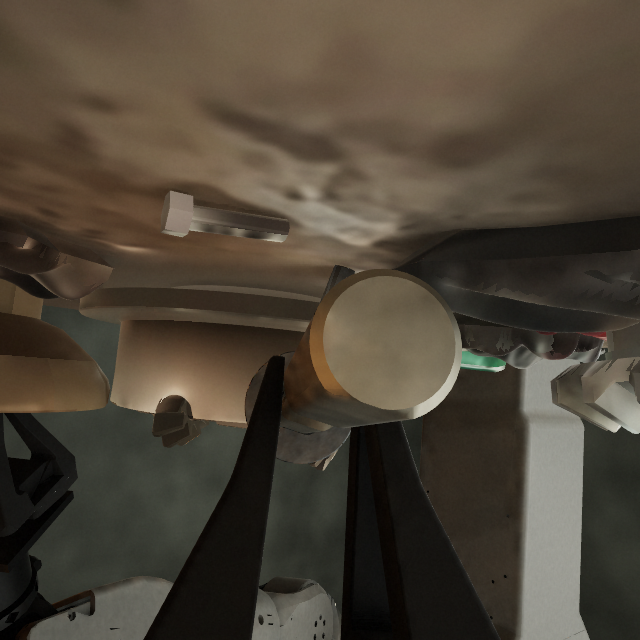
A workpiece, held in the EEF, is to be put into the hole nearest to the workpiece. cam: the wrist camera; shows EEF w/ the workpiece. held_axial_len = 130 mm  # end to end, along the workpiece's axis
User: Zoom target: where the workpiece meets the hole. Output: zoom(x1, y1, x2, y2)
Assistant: zoom(210, 330, 350, 470)
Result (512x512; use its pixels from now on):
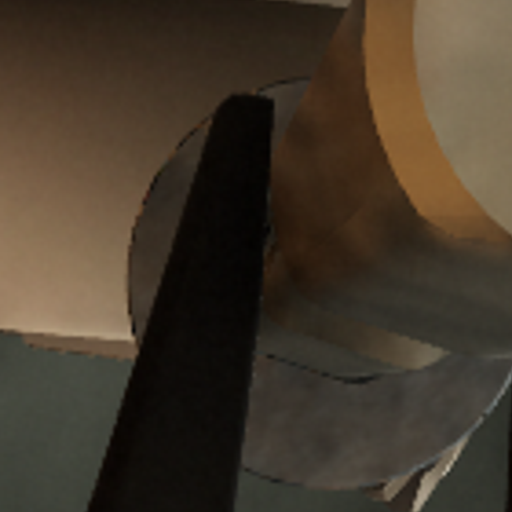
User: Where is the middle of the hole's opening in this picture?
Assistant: (329, 279)
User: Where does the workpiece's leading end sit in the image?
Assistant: (318, 282)
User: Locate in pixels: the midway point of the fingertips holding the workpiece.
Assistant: (411, 126)
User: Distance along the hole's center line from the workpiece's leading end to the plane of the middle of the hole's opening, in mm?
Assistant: Hard to tell when looking along the axis: about 3 to 24 mm. A look from the side would settle it.
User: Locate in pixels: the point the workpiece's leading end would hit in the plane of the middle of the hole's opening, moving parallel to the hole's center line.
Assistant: (325, 277)
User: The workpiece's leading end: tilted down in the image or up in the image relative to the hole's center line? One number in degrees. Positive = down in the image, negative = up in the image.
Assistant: 7
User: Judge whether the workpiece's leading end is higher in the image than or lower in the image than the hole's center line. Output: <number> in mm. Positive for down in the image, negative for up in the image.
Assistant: 0
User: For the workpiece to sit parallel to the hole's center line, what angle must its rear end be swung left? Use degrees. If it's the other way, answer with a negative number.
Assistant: 10
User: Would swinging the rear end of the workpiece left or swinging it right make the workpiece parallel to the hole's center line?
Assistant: left
